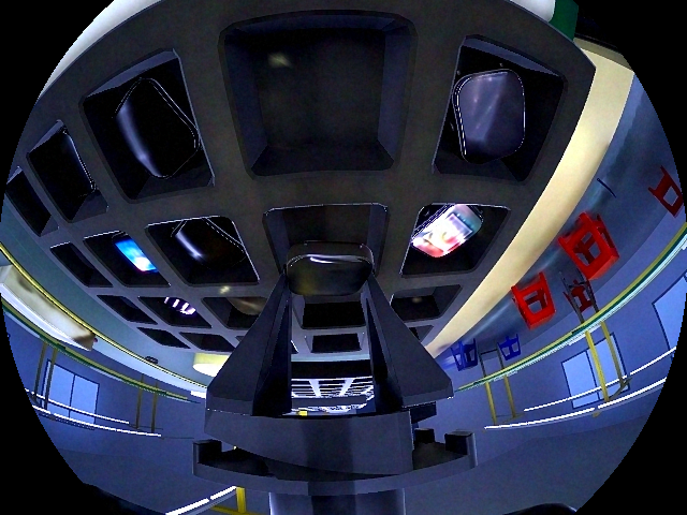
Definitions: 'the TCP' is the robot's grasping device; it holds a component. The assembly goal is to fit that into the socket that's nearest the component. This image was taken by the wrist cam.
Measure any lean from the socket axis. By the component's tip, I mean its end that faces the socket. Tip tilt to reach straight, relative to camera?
10° away from the camera.
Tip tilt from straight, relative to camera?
10° toward the camera.
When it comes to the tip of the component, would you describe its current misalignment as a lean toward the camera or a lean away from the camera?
Toward
